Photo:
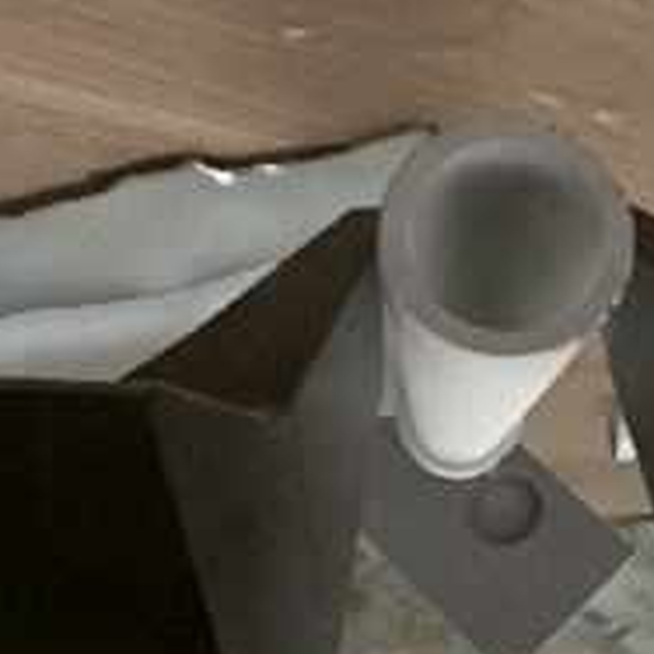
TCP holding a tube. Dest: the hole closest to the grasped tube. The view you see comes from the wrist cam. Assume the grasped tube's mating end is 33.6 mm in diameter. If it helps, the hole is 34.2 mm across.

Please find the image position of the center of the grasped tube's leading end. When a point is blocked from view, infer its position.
[457, 422]
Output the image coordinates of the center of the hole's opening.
[503, 507]
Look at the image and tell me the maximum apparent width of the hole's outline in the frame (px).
80 px
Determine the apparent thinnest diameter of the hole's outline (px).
76 px
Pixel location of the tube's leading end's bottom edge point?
[457, 477]
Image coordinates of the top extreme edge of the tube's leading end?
[457, 367]
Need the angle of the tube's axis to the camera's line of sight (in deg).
6°
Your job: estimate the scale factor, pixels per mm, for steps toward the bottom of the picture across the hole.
2.3
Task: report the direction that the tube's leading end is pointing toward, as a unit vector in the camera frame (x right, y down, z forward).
[-0.01, 0.36, 0.93]
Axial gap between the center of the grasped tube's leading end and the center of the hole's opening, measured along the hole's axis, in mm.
Unclear from nearly end-on: probably 114 to 153 mm. A look from the side would help.
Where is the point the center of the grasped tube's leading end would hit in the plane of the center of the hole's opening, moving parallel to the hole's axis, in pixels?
[482, 499]
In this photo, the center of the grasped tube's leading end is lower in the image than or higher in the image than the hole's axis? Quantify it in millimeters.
Higher, 3.8 mm
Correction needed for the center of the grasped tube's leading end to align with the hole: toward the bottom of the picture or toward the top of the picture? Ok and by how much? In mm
Down, 3.8 mm
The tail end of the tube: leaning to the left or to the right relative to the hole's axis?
Right
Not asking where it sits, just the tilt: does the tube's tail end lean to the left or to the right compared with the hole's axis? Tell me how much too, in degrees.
Right, 6°
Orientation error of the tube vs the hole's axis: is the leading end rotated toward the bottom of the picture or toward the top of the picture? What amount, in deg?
Up, 10°
